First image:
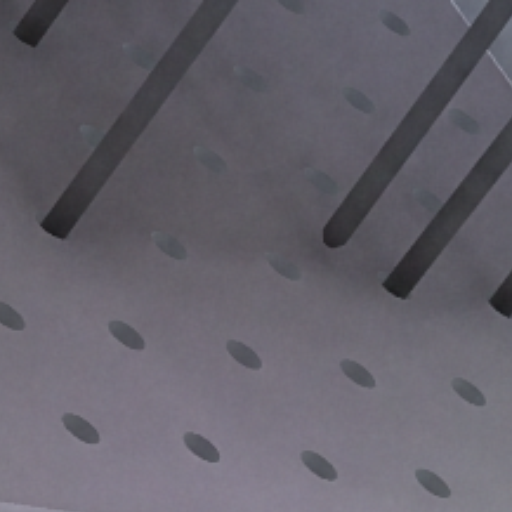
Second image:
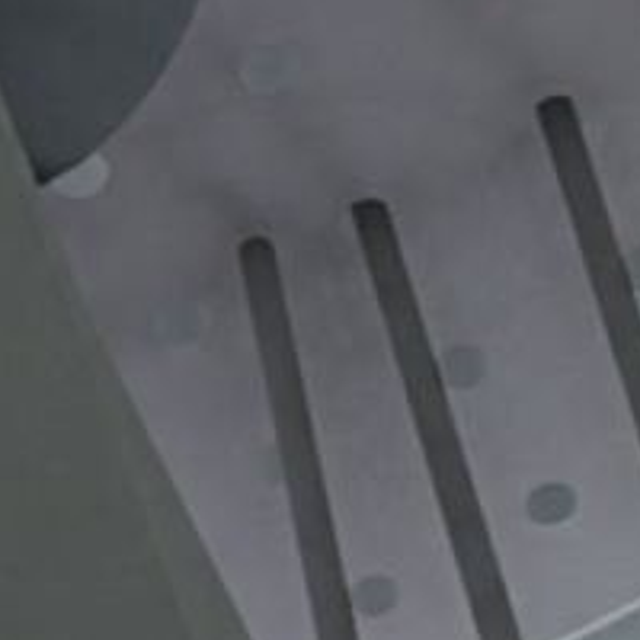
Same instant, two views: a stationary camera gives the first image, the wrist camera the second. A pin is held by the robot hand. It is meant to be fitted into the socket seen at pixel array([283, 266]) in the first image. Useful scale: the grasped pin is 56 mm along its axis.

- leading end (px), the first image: [328, 243]
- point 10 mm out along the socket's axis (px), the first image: [373, 145]
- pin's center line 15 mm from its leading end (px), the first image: [461, 62]
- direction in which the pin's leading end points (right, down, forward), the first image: [-0.56, 0.72, 0.41]
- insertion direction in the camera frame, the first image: [-0.57, 0.71, 0.41]
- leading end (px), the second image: [254, 244]
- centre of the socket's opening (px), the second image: [182, 322]
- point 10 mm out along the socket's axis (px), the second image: [208, 450]
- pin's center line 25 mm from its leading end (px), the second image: [325, 580]
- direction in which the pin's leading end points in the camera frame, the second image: [-0.13, -0.64, 0.76]
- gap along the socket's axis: 1 mm
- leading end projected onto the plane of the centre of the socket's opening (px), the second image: [253, 236]
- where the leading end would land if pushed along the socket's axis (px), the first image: [323, 251]
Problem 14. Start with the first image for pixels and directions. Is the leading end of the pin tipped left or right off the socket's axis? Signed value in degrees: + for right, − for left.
1
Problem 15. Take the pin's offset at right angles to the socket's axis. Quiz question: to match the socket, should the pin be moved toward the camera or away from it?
Toward it
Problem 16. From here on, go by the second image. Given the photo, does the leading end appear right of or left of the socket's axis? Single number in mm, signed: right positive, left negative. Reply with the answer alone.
4
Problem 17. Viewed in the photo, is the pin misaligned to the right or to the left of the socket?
Right
